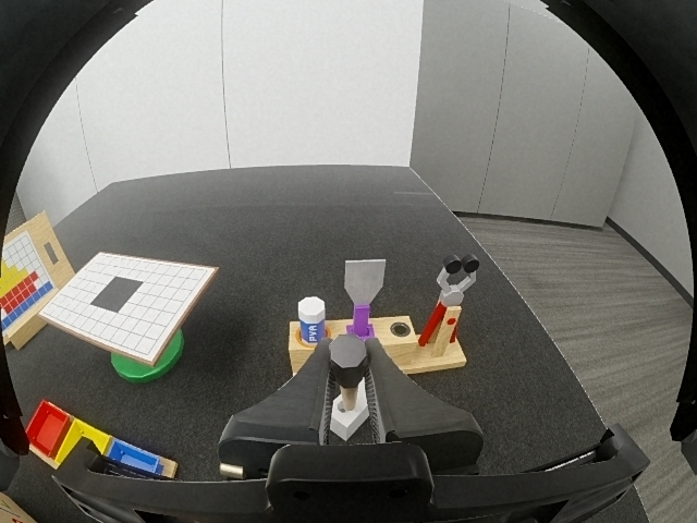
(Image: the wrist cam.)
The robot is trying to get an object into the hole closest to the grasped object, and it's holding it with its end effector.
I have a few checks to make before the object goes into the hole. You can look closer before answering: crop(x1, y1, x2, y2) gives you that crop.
crop(290, 360, 400, 470)
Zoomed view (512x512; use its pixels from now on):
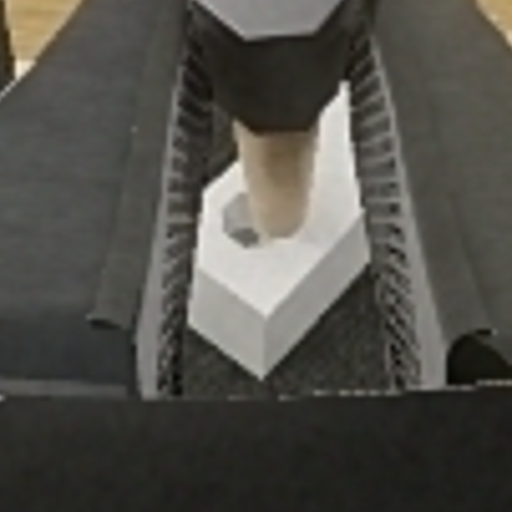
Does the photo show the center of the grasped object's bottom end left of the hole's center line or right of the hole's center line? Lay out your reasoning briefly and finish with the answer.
Bottom at [279, 213], hole at [254, 218]
Gap along the axis ≈ 8.1 mm
Pushed straight in, it lands at [277, 232]
Its miss has a component of 24.3 px right
Scale that way ≈ 5.19 px/mm
Offset = 24.3 / 5.19 = 4.7 mm
=> right
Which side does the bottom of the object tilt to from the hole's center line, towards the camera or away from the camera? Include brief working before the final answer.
If it were straight, the object would be seen about 28° from end-on
It's seen about 7° from end-on
Its rear end leans 28 - 7 = 21° towards the camera, so its bottom points away from the camera
=> away
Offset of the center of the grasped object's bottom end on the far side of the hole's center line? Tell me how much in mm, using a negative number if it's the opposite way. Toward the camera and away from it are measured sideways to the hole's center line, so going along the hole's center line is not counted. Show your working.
Bottom at [279, 213], hole at [254, 218]
Gap along the axis ≈ 8.1 mm
Pushed straight in, it lands at [277, 232]
Its miss has a component of 11.7 px towards the camera
Scale that way ≈ 4.43 px/mm
Offset = 11.7 / 4.43 = 2.6 mm
=> -2.6
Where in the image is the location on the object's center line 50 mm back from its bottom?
[278, 177]
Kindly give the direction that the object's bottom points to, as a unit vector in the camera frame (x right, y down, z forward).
[0.01, 0.56, 0.83]
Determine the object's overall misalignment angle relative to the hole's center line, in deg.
21 deg
